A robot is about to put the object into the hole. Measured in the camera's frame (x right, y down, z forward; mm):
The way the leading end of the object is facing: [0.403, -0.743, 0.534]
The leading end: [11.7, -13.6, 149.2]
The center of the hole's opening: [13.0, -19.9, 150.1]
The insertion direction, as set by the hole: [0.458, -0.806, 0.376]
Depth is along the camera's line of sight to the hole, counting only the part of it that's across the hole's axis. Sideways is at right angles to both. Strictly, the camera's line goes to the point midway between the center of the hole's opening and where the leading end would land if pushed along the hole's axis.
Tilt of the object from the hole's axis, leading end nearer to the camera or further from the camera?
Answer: further
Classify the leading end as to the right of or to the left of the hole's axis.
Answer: right
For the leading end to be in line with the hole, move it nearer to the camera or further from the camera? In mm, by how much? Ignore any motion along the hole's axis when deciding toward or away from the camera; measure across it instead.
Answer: 1.5 mm nearer
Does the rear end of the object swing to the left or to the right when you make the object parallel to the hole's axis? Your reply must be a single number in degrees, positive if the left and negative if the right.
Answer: +1.1
